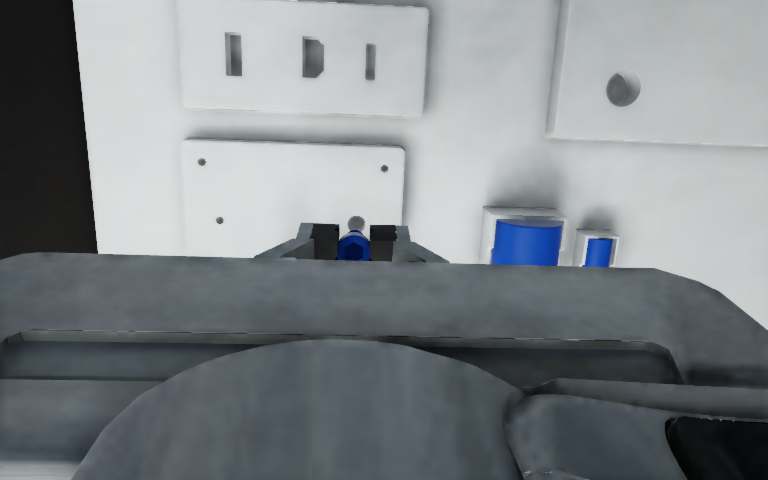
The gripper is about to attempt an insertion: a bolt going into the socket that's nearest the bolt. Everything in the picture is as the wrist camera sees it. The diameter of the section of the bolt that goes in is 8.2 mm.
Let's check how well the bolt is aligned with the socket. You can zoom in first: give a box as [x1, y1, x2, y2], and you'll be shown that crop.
[300, 180, 400, 280]
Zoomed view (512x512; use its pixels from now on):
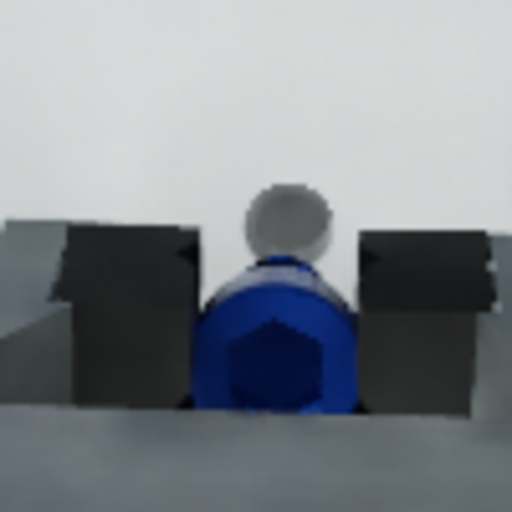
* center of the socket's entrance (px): x=289, y=227
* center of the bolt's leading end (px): x=280, y=303
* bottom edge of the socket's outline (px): x=289, y=270
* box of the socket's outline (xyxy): [244, 184, 332, 270]
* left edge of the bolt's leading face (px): x=230, y=304
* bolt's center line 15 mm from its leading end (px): x=278, y=337
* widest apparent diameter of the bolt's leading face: 101 px
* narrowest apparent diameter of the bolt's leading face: 98 px
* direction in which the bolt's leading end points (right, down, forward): [-0.04, -0.17, 0.98]
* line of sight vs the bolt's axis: 10 deg
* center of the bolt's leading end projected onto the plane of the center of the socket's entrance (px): x=286, y=188

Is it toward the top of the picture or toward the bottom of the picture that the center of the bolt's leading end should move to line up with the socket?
down

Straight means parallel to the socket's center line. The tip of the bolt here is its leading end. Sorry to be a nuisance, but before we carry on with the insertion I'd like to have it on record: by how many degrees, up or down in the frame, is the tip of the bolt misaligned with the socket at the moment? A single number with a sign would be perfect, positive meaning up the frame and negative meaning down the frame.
-4°

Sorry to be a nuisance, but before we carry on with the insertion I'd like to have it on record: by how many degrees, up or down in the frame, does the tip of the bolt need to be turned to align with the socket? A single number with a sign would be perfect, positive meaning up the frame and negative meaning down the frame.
+4°
